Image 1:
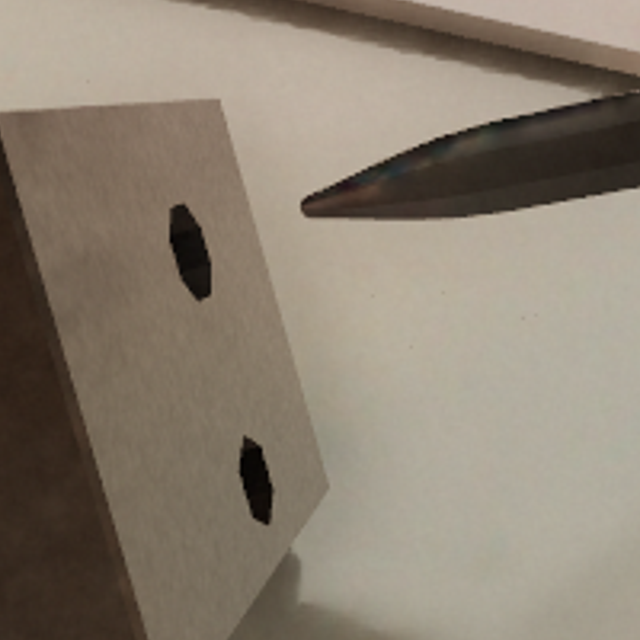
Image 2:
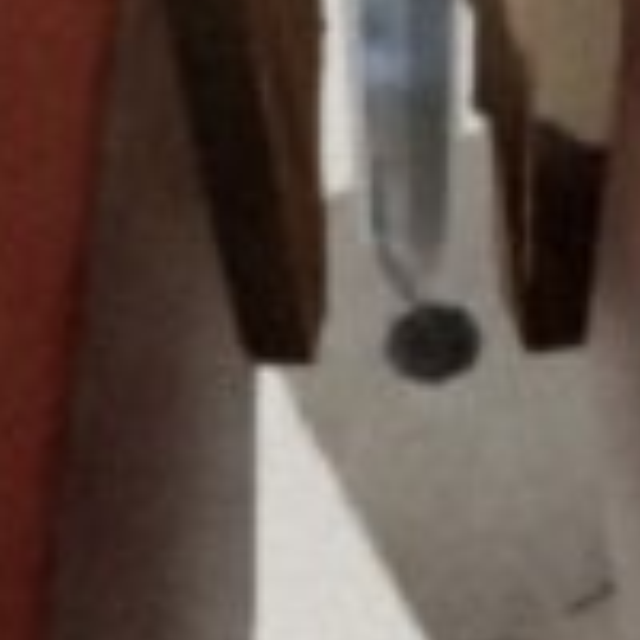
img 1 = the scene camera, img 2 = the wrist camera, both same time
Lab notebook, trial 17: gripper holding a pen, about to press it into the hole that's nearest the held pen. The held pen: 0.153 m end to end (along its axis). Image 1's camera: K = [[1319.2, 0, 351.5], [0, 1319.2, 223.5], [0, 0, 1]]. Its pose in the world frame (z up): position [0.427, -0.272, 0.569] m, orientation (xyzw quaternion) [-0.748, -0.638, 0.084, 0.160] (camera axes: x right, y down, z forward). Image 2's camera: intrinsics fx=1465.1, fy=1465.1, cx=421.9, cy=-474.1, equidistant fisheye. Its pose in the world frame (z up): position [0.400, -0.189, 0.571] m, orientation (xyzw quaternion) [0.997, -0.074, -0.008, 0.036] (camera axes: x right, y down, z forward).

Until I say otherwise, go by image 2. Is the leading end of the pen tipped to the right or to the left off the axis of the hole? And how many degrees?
Left, 5°
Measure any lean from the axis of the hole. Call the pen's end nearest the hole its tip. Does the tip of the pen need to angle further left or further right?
Further right
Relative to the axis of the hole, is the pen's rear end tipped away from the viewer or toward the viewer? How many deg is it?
Toward, 10°
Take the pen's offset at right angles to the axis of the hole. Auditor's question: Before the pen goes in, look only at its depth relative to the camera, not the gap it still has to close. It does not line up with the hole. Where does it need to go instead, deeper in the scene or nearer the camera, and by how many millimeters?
Deeper in the scene, 3 mm
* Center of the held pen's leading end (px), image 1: (301, 209)
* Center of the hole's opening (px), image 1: (191, 252)
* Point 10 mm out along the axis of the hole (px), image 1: (297, 223)
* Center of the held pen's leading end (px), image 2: (414, 300)
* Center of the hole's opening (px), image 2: (433, 342)
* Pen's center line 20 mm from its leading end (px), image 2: (406, 185)
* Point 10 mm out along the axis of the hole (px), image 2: (417, 283)
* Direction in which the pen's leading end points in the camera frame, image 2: [0.03, 0.83, 0.56]
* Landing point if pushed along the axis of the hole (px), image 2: (433, 367)
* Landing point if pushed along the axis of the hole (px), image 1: (178, 242)
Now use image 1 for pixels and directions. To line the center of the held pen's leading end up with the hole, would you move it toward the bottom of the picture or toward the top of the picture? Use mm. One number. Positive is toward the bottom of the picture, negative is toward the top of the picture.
1
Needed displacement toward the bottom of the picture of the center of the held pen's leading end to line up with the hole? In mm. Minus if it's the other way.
1
